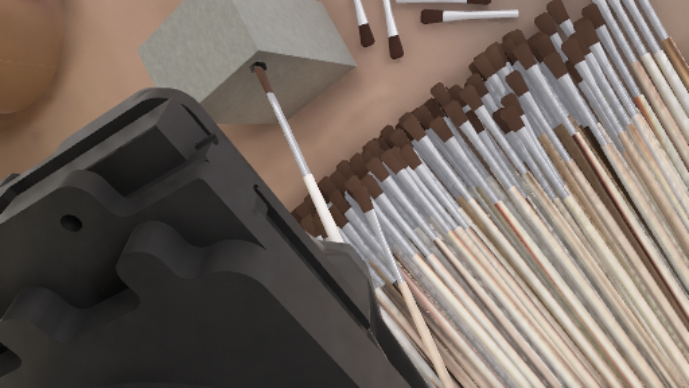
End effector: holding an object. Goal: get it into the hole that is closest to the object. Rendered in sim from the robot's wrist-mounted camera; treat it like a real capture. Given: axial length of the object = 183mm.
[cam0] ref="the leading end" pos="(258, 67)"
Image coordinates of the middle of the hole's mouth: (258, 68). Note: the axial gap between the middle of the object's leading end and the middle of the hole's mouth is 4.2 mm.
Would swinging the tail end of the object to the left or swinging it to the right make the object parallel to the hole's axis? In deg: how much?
3° right
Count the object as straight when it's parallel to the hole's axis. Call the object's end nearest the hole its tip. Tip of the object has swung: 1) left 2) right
2
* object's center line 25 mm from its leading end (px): (288, 133)
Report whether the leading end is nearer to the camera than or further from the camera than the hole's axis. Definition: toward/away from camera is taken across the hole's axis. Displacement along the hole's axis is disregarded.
nearer
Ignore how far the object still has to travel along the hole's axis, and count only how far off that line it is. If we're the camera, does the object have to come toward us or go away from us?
away from us
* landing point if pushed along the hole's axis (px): (252, 57)
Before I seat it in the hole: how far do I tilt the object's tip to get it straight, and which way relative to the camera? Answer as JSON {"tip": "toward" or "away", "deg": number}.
{"tip": "away", "deg": 4}
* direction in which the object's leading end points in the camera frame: [-0.41, -0.91, 0.09]
